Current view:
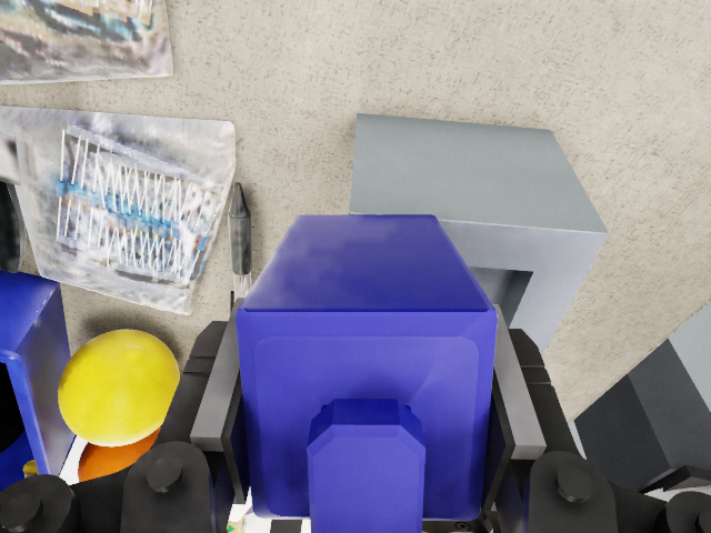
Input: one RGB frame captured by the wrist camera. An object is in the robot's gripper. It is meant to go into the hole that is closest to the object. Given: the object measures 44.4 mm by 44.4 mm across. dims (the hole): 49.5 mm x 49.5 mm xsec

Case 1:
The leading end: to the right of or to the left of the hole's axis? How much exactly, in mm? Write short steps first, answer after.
Leading end at x=365, y=280, hole at x=452, y=311
Gap along the axis ≈ 16.1 mm
Pushed straight in, it lands at x=366, y=248
Its miss has a component of 80.8 px to the left
Scale that way ≈ 2.68 px/mm
Offset = 80.8 / 2.68 = 30.1 mm
Answer: 30.1 mm left
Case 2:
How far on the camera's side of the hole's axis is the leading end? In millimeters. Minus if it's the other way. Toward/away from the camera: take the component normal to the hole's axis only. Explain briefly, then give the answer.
Leading end at x=365, y=280, hole at x=452, y=311
Gap along the axis ≈ 16.1 mm
Pushed straight in, it lands at x=366, y=248
Its miss has a component of 68.9 px nearer to the camera
Scale that way ≈ 1.91 px/mm
Offset = 68.9 / 1.91 = 36.1 mm
Answer: 36.1
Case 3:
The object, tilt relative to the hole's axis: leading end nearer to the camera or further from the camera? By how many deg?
24 deg further
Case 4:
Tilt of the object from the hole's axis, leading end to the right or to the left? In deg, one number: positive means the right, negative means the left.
-4
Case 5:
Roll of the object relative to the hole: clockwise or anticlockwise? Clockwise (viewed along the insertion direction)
anticlockwise
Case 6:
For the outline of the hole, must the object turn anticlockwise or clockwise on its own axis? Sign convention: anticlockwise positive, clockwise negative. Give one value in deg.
-5
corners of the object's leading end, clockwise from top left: x=295, y=214, x=435, y=213, x=430, y=340, x=301, y=340
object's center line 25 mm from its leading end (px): x=365, y=309
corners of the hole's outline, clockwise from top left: x=399, y=260, x=534, y=270, x=497, y=354, x=383, y=346
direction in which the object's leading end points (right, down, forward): [0.02, -0.31, 0.95]
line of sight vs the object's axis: 19 deg
